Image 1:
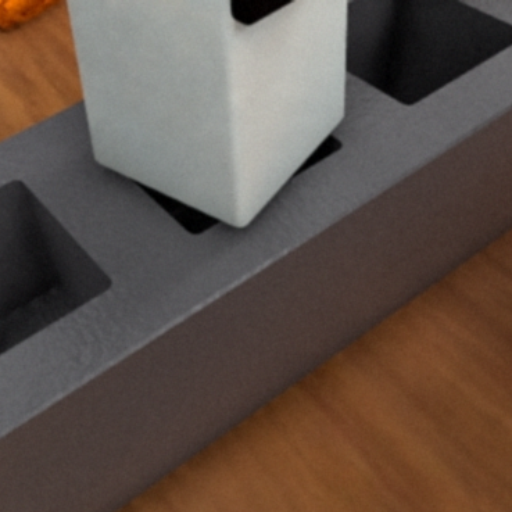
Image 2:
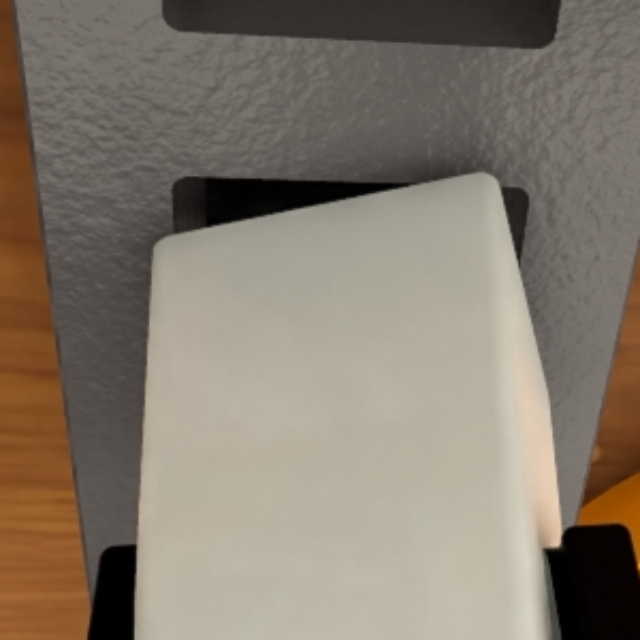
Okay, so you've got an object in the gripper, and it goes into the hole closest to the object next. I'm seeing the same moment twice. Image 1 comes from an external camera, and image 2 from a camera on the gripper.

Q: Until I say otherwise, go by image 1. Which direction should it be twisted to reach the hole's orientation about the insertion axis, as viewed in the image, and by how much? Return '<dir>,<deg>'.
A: clockwise,17
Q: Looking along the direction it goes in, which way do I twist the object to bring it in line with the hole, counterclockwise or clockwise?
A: Twist it 17° clockwise.
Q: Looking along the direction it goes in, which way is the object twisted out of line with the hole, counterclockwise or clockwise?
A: It's twisted 17° counterclockwise out of line.
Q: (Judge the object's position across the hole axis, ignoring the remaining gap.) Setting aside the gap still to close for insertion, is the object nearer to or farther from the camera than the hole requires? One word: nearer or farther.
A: nearer
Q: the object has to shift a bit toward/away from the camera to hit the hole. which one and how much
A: away, 1.4 mm
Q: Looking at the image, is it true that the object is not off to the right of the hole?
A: No
